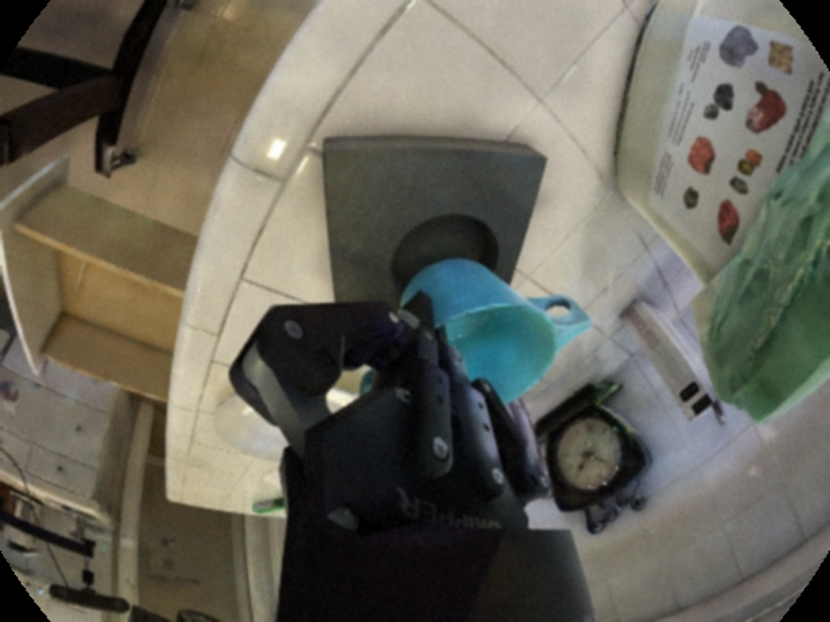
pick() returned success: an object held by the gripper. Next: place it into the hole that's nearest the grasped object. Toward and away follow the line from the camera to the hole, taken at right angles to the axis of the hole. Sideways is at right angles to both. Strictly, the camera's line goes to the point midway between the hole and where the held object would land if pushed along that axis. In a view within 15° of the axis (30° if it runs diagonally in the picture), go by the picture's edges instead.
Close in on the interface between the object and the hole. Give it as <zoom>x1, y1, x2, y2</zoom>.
<zoom>240, 120, 540, 420</zoom>
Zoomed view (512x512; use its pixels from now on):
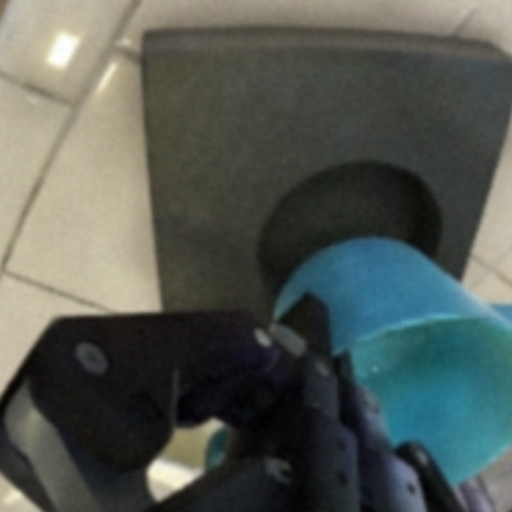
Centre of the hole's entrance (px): (352, 247)
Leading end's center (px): (357, 306)
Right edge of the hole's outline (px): (440, 208)
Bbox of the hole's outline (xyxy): [256, 161, 442, 318]
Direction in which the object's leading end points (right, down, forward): [-0.19, -0.65, 0.73]
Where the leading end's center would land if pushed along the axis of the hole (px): (347, 283)
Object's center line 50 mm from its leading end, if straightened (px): (397, 402)
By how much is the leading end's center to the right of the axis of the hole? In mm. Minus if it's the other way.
-8
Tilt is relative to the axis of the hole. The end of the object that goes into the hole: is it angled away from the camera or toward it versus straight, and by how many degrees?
Away from the camera, 3.5°
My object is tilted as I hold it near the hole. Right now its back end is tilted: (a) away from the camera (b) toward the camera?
b
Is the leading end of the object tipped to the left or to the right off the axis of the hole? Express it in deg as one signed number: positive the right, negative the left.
0.2
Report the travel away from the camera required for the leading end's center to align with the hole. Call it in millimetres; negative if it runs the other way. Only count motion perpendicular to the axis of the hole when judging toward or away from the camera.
-17
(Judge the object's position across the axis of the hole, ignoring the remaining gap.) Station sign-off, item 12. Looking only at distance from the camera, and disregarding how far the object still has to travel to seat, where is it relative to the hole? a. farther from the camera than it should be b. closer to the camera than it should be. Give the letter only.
a
